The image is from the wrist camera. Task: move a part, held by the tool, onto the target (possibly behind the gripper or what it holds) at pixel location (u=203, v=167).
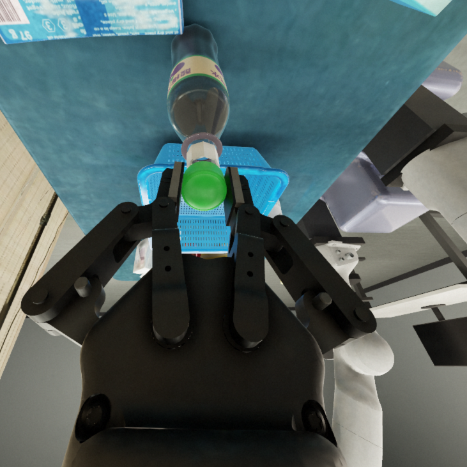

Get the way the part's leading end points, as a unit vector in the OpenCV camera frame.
[-0.01, -0.45, 0.90]

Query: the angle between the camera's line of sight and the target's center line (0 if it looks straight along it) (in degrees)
46 degrees

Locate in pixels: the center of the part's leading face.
x=203, y=180

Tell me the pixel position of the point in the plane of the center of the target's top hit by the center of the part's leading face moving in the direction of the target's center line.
x=202, y=169

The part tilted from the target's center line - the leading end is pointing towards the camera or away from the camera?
Away

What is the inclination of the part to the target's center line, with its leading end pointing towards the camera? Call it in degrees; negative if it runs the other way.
-26

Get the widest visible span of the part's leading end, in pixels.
41 px

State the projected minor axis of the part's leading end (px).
38 px

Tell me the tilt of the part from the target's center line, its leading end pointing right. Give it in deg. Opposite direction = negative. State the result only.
0

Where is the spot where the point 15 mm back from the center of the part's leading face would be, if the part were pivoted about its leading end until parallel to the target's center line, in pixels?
x=204, y=197

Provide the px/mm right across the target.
1.3

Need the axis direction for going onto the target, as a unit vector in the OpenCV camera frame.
[-0.05, -0.79, 0.61]
